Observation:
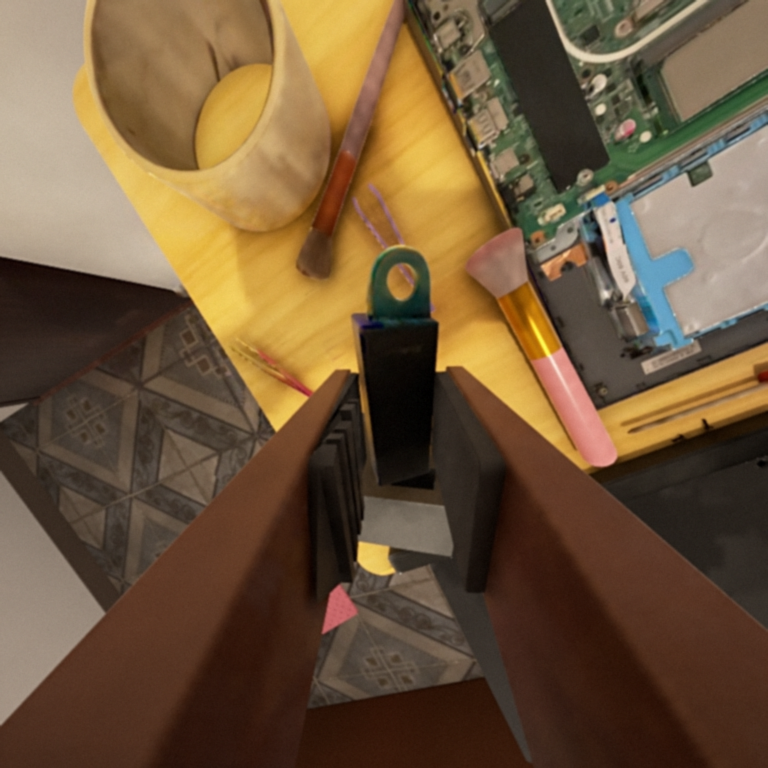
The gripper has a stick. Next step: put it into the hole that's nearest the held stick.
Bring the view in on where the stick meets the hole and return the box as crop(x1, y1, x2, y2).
crop(230, 190, 600, 560)
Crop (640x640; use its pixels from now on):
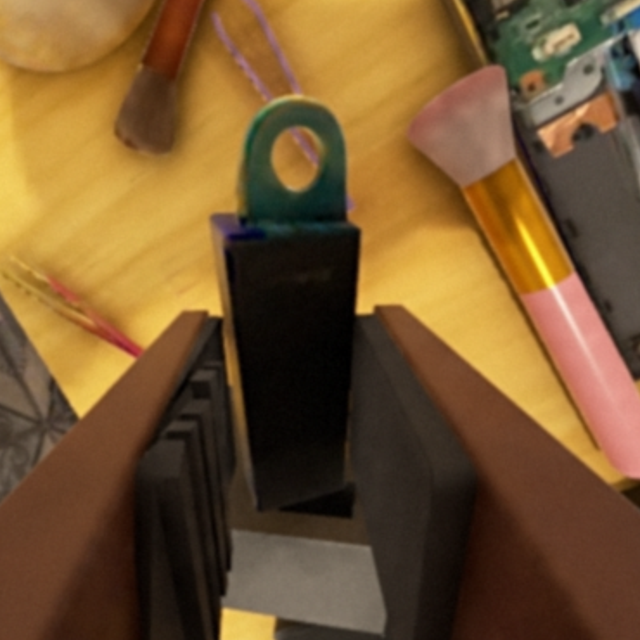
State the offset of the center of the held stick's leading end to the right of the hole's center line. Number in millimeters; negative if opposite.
-3.9
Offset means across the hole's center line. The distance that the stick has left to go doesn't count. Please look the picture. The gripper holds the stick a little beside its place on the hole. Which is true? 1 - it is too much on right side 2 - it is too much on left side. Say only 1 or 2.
2
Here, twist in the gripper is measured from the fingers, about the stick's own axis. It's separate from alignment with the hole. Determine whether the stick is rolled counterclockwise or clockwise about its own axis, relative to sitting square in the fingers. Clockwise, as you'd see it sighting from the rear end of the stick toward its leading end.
counterclockwise
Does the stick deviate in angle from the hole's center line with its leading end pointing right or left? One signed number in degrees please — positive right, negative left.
0
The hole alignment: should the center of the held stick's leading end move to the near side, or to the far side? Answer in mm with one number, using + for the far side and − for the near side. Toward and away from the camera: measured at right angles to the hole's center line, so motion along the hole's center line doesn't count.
6.3
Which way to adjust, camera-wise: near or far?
Far.
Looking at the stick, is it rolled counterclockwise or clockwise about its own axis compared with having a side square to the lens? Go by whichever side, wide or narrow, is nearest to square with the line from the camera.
counterclockwise
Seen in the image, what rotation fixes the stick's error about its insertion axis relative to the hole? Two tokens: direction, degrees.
clockwise 26
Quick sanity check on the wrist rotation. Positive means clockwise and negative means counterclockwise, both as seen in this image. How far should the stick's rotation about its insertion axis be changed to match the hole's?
26°
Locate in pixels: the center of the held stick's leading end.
[294, 483]
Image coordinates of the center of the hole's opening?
[313, 495]
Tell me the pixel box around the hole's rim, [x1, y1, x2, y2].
[268, 473, 356, 520]
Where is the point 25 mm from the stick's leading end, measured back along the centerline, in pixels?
[293, 388]
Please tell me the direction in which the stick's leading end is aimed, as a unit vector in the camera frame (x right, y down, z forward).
[0.05, 0.83, 0.55]
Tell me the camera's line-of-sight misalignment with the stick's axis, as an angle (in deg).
37
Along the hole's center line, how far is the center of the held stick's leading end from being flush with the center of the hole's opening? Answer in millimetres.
12.2 mm
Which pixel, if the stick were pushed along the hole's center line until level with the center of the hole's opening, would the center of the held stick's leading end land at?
[295, 520]
